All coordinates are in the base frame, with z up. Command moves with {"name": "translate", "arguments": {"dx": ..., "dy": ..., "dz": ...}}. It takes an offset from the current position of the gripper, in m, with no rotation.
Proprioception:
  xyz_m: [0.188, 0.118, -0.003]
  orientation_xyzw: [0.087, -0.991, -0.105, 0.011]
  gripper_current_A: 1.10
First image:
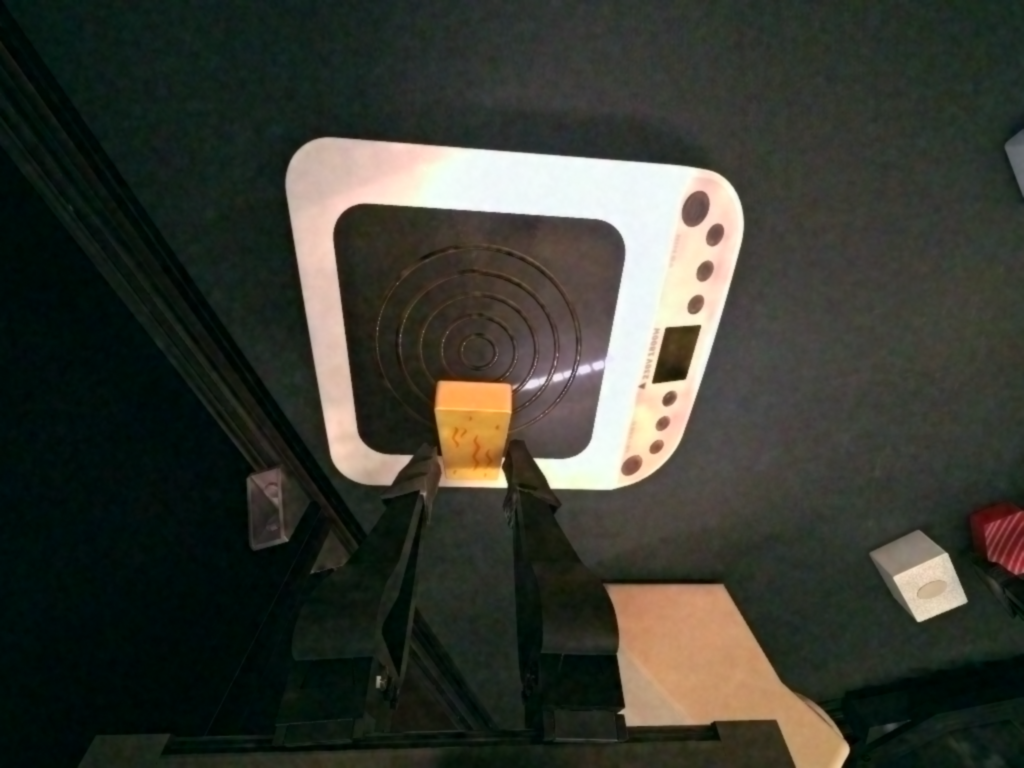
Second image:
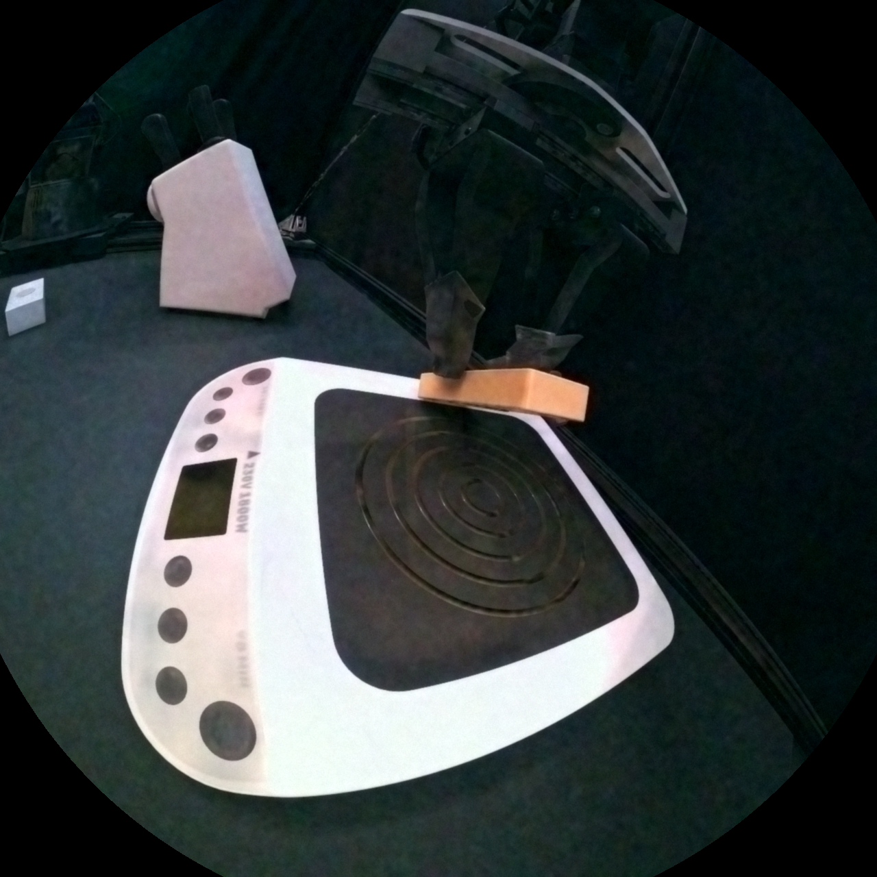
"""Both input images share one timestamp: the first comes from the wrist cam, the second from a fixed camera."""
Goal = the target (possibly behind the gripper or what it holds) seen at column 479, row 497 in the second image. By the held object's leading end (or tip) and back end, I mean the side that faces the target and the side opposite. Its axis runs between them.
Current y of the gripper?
0.118 m

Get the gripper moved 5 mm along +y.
{"name": "translate", "arguments": {"dx": 0.000, "dy": 0.005, "dz": 0.000}}

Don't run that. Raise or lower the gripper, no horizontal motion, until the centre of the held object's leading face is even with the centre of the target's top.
{"name": "translate", "arguments": {"dx": 0.000, "dy": 0.000, "dz": -0.021}}
